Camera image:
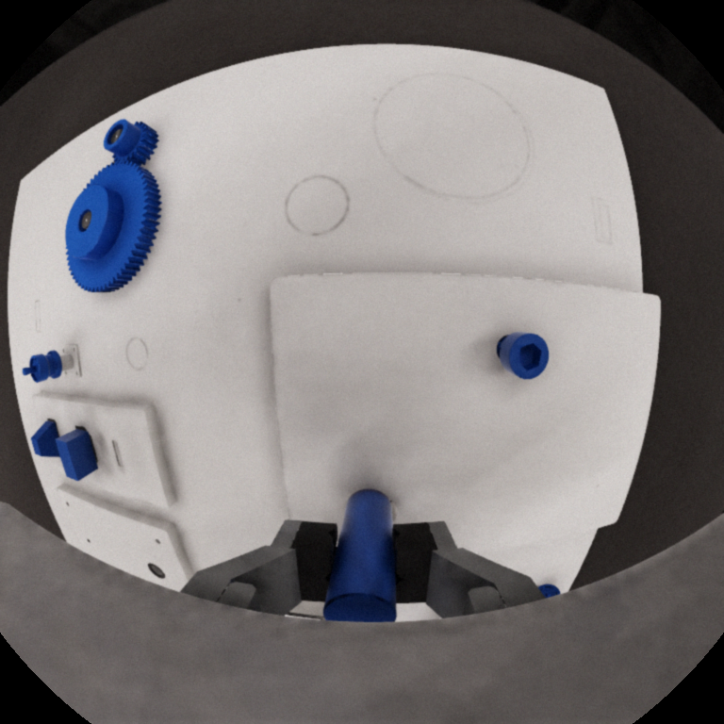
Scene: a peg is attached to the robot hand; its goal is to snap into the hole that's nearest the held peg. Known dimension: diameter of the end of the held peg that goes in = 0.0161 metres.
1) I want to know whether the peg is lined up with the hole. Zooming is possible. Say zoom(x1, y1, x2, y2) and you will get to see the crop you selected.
zoom(270, 400, 500, 630)
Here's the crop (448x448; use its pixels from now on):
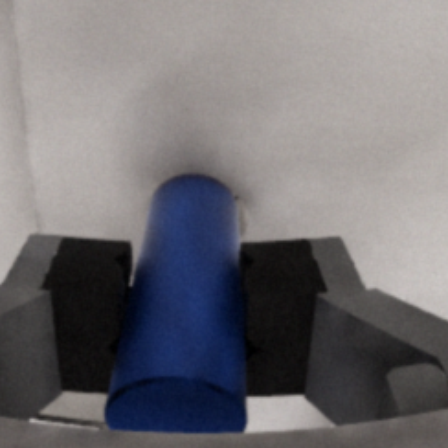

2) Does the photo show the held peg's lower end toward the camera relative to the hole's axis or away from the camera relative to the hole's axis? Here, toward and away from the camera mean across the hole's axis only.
toward

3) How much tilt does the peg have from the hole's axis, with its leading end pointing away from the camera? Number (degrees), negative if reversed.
+5

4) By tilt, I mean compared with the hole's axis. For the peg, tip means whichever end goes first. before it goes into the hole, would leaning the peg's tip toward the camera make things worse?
no

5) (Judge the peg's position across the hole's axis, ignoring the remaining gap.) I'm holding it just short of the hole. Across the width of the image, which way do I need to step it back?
To the right.

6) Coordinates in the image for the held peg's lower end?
(193, 210)

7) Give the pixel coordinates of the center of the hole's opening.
(202, 220)

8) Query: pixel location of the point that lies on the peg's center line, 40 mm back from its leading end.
(181, 364)

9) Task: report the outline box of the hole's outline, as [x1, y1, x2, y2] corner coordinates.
[156, 184, 247, 253]

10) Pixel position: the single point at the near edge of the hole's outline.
(204, 183)

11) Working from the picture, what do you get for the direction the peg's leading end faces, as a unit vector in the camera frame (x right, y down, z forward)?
[0.06, -0.07, 1.00]

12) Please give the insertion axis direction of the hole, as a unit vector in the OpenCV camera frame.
[0.06, -0.16, 0.99]

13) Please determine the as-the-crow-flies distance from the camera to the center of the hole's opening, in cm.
11.7 cm

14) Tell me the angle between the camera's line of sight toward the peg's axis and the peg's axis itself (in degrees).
31 deg

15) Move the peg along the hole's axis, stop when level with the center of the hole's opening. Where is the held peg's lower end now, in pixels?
(193, 205)

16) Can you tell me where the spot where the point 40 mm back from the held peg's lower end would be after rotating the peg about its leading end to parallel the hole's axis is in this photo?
(181, 382)
